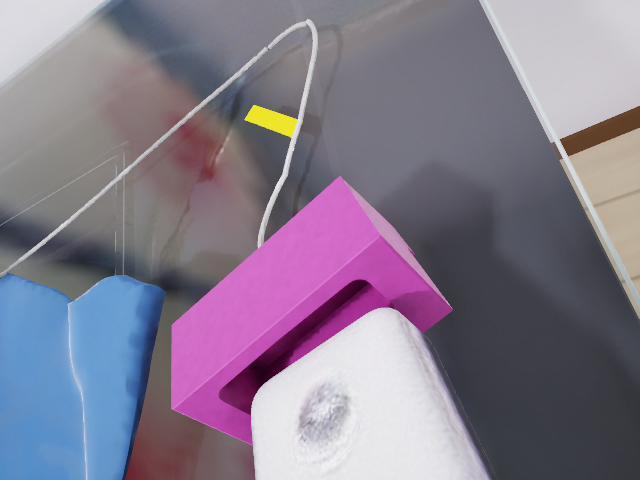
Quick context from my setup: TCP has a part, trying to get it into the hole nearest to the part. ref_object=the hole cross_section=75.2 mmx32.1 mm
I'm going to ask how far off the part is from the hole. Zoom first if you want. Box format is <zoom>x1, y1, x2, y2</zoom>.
<zoom>160, 130, 510, 480</zoom>
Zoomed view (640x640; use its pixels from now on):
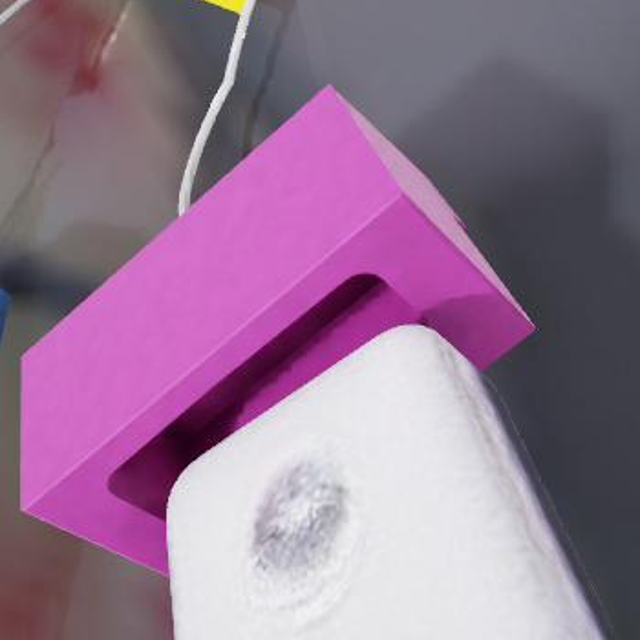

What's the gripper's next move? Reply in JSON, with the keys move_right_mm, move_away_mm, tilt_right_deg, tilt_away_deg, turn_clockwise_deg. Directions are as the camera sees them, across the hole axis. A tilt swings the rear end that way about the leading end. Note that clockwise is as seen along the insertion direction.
{"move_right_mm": -8.7, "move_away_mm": -2.5, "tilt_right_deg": 5, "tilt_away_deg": -4, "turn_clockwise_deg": 0}

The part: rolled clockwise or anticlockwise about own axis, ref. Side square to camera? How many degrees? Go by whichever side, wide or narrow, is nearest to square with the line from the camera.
anticlockwise, 28 deg
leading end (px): [318, 416]
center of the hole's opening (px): [272, 411]
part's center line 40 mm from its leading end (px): [365, 597]
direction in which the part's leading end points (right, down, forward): [-0.19, -0.60, 0.78]
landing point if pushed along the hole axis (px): [313, 404]
